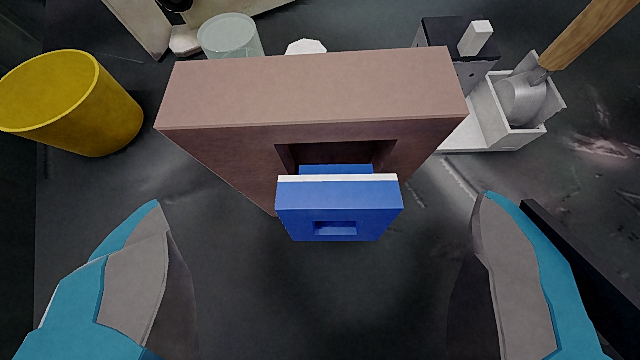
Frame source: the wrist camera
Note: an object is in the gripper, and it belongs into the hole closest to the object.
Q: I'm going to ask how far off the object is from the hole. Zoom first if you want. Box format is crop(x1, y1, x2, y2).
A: crop(250, 40, 470, 260)
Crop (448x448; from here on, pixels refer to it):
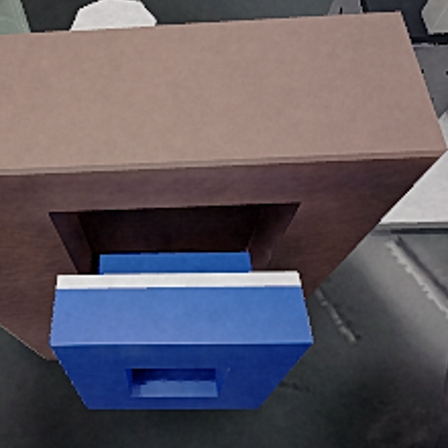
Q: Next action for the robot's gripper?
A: Swing the object's rear end 9° farther from the camera, pivoting on its leading end. Move the object 7 mm closer to the camera. Then slide it straight in.
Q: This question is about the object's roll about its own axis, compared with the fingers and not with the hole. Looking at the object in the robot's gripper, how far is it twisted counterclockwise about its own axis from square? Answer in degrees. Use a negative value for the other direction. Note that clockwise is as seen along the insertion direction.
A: -1
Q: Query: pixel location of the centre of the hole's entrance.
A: (171, 260)
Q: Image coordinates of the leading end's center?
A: (172, 289)
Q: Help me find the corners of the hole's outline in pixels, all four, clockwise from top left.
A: (47, 212), (301, 202), (252, 292), (89, 297)
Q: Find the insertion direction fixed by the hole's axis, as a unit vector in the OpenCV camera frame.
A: [-0.01, -0.93, 0.37]
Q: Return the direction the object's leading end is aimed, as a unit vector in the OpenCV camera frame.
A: [0.00, -0.86, 0.50]
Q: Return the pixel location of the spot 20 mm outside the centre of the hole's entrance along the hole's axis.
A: (174, 347)
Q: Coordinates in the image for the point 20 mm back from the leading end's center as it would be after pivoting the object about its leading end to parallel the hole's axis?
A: (175, 373)
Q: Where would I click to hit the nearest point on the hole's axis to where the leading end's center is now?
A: (171, 277)
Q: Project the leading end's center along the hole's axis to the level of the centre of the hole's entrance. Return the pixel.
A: (171, 273)
